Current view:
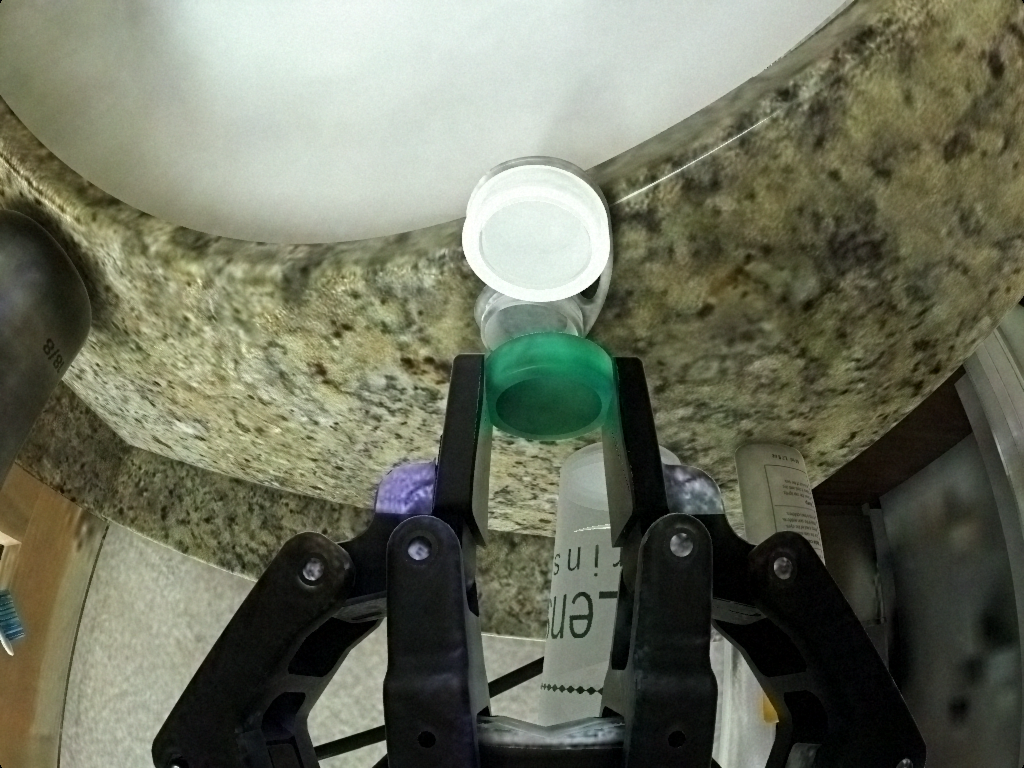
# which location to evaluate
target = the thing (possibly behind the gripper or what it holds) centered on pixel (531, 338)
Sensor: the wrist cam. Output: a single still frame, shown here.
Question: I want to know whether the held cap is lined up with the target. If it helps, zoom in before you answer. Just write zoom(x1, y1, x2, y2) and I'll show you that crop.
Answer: zoom(410, 180, 680, 450)
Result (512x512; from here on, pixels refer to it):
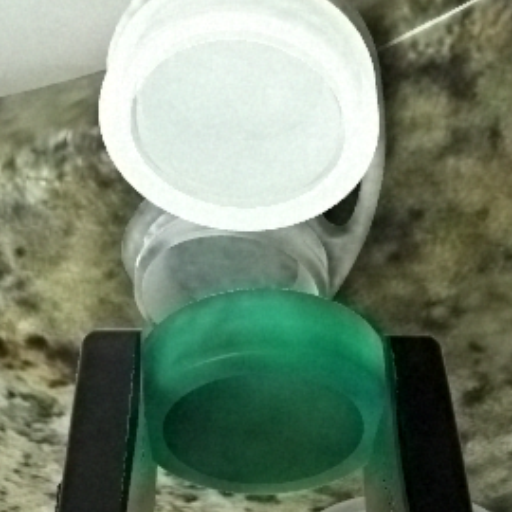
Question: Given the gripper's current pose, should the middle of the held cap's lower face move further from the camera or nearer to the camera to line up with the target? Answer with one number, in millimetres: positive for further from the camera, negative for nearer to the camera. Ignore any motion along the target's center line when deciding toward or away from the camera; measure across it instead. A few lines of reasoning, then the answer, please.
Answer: Leading end at (262, 372), target at (229, 301)
Gap along the axis ≈ 14.4 mm
Pushed straight on, it lands at (268, 286)
Its miss has a component of 18.8 px nearer to the camera
Scale that way ≈ 4.95 px/mm
Offset = 18.8 / 4.95 = 3.8 mm
=> 3.8
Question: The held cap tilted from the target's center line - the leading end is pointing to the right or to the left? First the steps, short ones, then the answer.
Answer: Leading end at (262, 372)
10 mm back along its center line: (263, 440)
If it were straight, that would be at (256, 441)
The difference has a component of 6.9 px to the right
At about 8.61 px/mm, that's 6.9 / 8.61 = 0.8 mm
Its tail end leans asin(0.8 / 10) = 5° that way, so its leading end points to the left
=> Left
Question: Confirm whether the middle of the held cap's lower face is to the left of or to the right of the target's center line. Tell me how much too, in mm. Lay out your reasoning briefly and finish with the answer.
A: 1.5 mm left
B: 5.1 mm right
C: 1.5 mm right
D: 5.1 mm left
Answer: Leading end at (262, 372), target at (229, 301)
Gap along the axis ≈ 14.4 mm
Pushed straight on, it lands at (268, 286)
Its miss has a component of 37.4 px to the right
Scale that way ≈ 7.39 px/mm
Offset = 37.4 / 7.39 = 5.1 mm
=> B
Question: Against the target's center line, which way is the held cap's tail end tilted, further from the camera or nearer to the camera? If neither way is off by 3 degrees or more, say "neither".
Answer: neither
